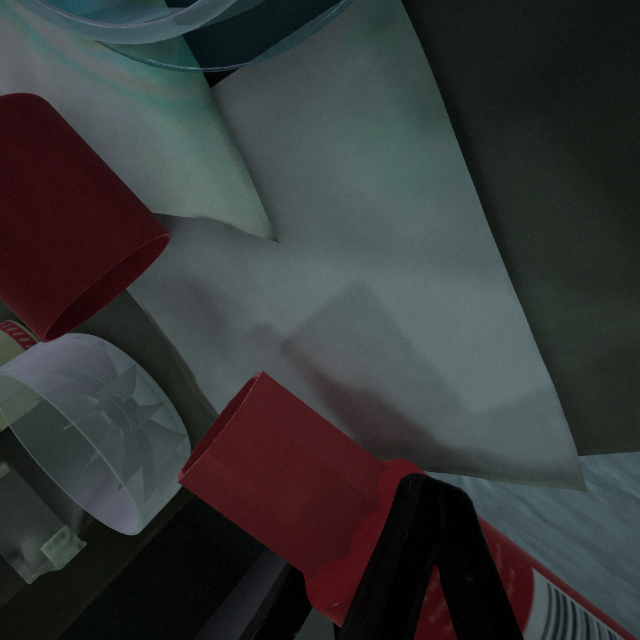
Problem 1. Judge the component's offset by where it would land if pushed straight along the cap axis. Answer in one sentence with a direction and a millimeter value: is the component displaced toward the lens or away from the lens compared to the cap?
It is displaced 5.9 mm toward the lens.
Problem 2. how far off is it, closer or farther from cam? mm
closer, 5.9 mm
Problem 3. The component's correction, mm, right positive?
2.9 mm
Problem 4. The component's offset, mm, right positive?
-2.9 mm
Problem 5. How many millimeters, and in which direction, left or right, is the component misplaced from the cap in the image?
2.9 mm, left
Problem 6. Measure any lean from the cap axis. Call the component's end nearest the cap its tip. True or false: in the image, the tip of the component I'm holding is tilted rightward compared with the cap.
False
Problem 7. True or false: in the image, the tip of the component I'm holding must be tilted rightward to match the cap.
True
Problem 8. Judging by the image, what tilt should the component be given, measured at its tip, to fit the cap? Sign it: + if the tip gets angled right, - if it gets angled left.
9°
